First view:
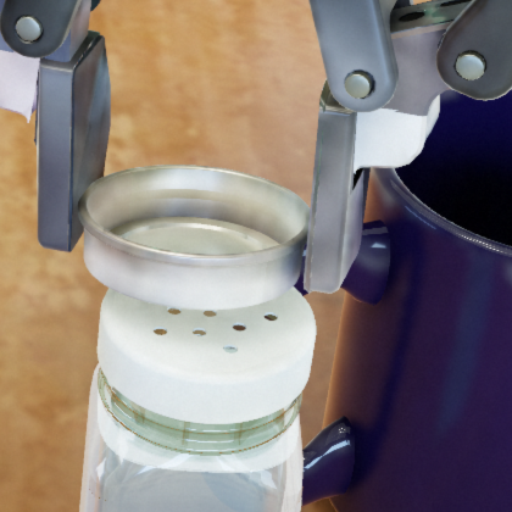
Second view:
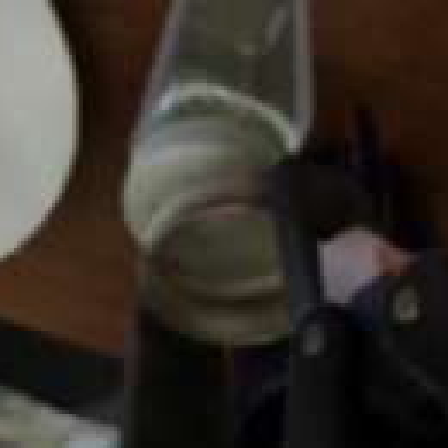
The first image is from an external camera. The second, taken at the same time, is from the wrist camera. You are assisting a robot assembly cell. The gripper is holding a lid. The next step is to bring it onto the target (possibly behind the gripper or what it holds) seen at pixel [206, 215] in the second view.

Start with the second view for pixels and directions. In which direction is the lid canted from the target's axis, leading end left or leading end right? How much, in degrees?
left, 10°
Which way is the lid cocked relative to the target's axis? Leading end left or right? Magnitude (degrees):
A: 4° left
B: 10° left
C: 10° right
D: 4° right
B
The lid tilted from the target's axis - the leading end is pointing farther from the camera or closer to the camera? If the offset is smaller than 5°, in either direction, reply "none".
none
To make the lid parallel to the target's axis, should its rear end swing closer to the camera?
yes
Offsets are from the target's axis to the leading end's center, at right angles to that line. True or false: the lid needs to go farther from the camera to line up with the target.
True
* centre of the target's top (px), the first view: [209, 312]
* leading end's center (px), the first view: [192, 264]
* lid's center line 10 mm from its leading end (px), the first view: [196, 215]
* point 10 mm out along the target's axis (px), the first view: [215, 268]
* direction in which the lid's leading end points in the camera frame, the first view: [-0.11, 0.91, 0.39]
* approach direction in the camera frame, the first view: [-0.14, 0.82, 0.55]
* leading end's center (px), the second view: [236, 236]
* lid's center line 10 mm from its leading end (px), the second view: [242, 275]
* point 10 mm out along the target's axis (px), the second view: [202, 250]
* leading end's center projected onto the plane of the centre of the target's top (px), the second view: [238, 214]
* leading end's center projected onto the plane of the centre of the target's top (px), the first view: [189, 291]
